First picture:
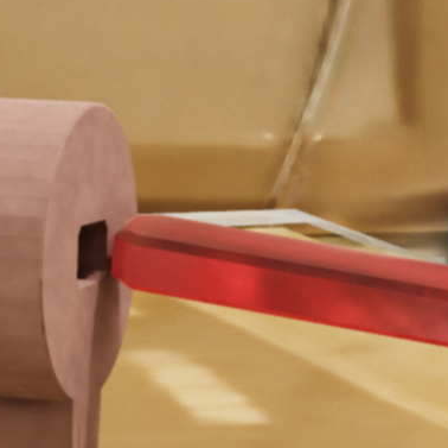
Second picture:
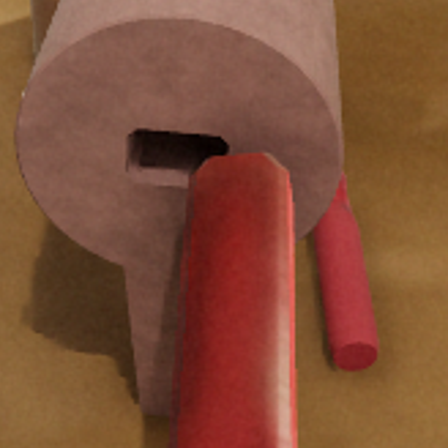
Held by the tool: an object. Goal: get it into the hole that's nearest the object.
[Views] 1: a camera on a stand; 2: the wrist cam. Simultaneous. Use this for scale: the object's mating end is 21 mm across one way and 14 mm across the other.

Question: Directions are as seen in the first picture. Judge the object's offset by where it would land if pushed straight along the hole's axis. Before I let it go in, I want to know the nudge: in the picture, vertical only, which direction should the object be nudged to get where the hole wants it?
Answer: Down

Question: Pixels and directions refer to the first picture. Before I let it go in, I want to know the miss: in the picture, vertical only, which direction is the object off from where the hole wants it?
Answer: Up

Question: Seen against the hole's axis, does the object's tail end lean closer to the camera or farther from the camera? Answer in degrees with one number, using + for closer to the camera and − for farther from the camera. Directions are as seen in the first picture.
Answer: -1.7

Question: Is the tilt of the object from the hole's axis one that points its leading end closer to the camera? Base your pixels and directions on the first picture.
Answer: yes

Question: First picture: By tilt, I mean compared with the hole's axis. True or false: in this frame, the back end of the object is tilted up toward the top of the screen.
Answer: False

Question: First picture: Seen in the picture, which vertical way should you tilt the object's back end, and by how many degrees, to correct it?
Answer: Up, 6.5°

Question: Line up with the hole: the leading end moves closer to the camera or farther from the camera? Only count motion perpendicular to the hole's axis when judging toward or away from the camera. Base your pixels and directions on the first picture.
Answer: closer

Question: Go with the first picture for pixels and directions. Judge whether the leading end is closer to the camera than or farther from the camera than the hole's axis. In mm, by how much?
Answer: farther, 14 mm

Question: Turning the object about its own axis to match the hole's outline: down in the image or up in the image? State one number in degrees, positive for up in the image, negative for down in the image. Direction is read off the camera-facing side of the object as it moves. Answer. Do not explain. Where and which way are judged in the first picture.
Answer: 12.2
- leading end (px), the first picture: (120, 247)
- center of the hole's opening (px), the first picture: (92, 253)
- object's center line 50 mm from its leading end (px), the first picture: (319, 283)
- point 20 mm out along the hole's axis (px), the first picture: (173, 258)
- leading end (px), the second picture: (242, 171)
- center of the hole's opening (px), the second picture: (176, 159)
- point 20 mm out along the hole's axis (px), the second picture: (167, 221)
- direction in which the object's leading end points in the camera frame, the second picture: [-0.01, -0.70, 0.71]
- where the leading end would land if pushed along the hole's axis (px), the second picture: (242, 164)
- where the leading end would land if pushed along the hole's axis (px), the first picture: (111, 246)
